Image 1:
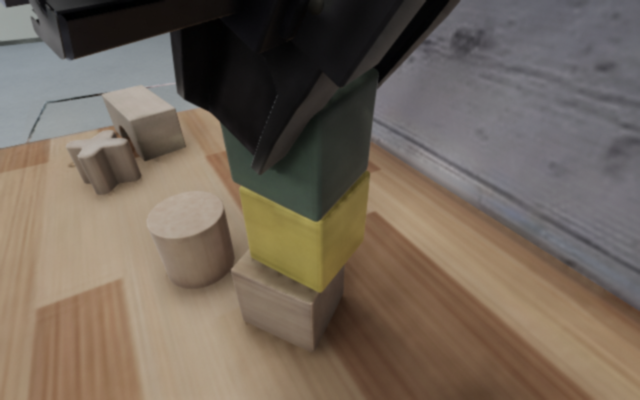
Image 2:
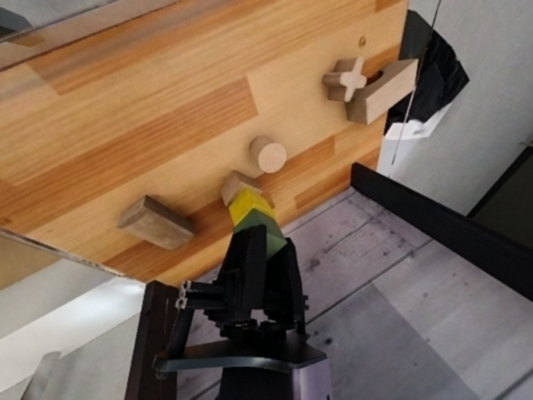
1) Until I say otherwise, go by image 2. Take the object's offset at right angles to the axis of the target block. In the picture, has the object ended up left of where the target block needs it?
Yes

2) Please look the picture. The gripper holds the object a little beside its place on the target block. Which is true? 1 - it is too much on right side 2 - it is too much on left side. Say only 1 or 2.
2

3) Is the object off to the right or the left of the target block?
It's off to the left.

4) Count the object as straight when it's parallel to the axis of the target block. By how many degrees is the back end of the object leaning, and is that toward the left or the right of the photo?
5°, toward the left.

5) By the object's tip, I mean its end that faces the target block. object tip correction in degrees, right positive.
-5

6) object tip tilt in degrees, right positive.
5

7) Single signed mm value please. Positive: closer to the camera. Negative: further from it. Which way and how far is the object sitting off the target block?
3

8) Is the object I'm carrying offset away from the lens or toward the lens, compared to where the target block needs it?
It's offset toward the lens.

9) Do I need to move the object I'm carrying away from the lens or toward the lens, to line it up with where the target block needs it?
I need to move it away from the lens.
